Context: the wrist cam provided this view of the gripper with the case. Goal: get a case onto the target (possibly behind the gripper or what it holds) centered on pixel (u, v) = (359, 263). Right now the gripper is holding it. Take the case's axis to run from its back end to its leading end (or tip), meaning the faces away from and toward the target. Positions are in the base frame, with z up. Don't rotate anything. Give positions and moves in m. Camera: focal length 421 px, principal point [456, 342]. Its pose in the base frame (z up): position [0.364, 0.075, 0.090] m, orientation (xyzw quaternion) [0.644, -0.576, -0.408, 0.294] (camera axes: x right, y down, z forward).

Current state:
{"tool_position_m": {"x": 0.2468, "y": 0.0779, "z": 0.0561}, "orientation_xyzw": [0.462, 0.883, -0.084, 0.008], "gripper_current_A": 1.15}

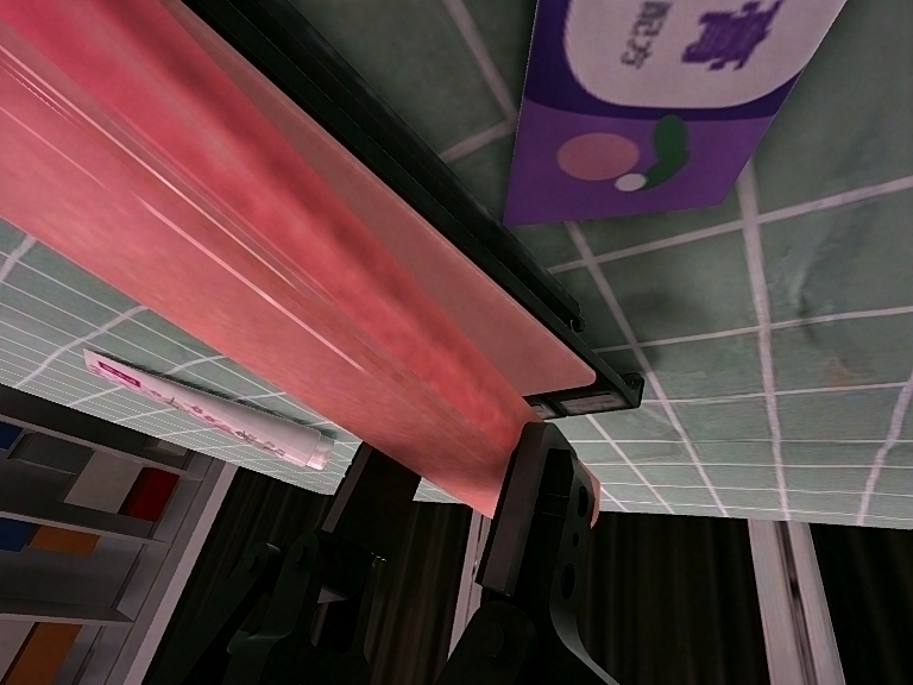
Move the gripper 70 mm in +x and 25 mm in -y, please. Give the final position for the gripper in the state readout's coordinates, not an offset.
{"x": 0.3168, "y": 0.0529, "z": 0.0561}
